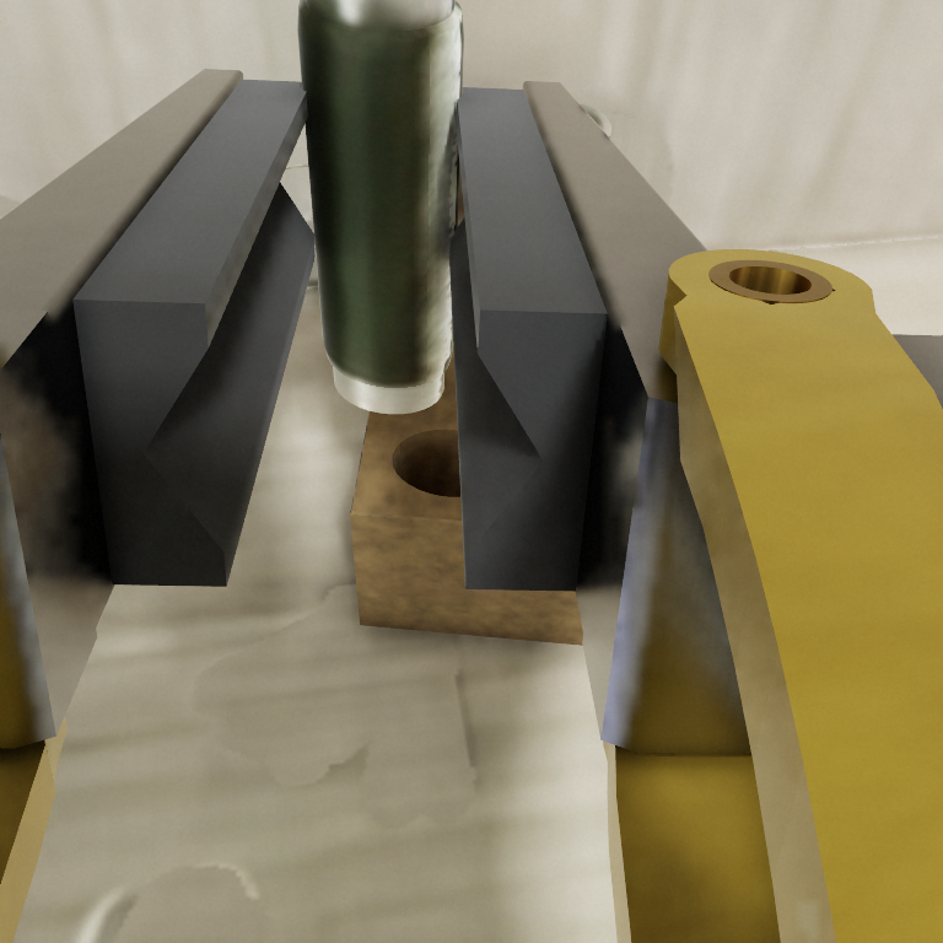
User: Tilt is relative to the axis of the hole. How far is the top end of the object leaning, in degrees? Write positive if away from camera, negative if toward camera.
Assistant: +2°

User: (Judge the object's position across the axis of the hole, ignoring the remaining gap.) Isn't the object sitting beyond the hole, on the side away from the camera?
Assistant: No

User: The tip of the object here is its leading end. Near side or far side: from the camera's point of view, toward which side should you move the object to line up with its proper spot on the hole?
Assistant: Far side

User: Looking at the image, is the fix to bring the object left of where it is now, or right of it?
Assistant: The fix is to bring it right.
